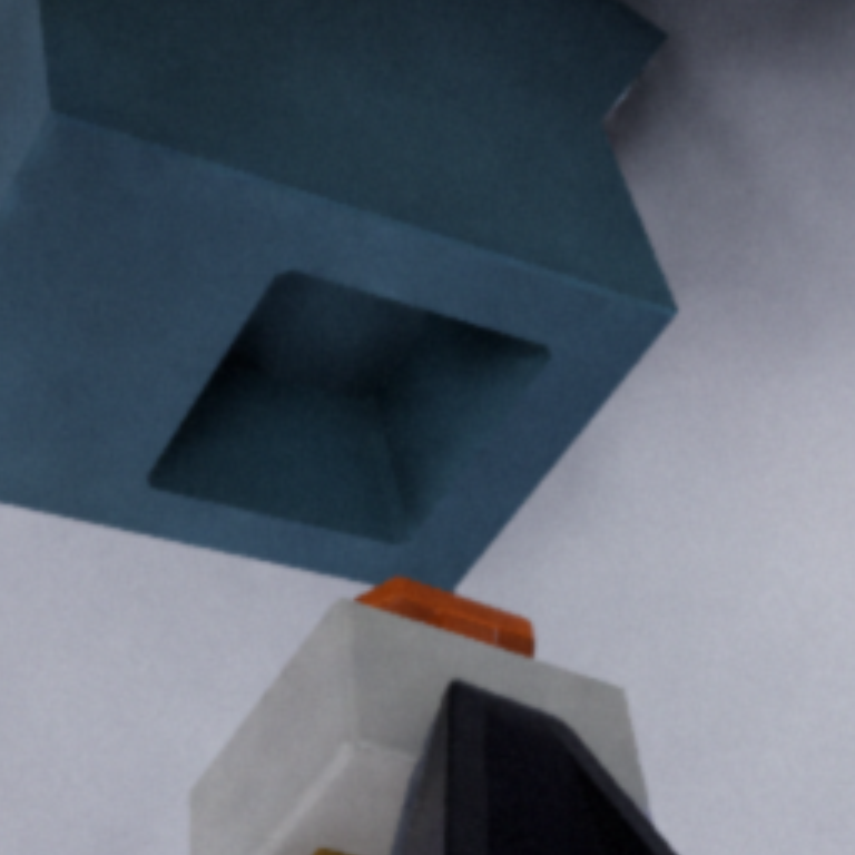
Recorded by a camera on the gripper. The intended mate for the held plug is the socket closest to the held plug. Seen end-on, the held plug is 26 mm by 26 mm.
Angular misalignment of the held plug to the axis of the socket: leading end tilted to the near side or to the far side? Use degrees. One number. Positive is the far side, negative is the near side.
5
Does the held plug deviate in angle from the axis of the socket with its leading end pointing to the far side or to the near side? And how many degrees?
Far side, 5°
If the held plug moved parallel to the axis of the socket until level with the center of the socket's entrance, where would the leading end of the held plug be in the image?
(351, 470)
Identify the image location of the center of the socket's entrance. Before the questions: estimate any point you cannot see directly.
(347, 417)
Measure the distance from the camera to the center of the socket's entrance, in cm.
17.4 cm
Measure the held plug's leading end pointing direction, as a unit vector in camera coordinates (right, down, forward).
[-0.08, -0.67, 0.74]
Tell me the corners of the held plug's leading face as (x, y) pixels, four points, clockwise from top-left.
(376, 562), (552, 620), (417, 776), (250, 727)
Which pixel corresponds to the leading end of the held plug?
(398, 675)
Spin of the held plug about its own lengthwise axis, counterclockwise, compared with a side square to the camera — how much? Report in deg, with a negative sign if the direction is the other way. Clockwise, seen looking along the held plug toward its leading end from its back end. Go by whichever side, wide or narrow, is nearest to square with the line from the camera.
-33
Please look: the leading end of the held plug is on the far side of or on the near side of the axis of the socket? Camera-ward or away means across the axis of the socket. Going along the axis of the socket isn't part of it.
Far side
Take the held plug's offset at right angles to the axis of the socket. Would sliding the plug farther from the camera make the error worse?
Yes
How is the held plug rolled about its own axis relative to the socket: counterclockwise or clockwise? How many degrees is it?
0°
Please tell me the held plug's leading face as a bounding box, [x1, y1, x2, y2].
[250, 562, 552, 776]
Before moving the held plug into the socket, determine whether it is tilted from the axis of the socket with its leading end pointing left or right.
Right
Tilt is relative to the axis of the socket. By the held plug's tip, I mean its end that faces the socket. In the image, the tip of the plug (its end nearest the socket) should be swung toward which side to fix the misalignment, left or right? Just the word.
left
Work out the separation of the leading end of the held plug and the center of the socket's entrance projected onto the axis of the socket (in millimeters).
22.9 mm
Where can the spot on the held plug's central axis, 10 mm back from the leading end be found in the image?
(408, 773)
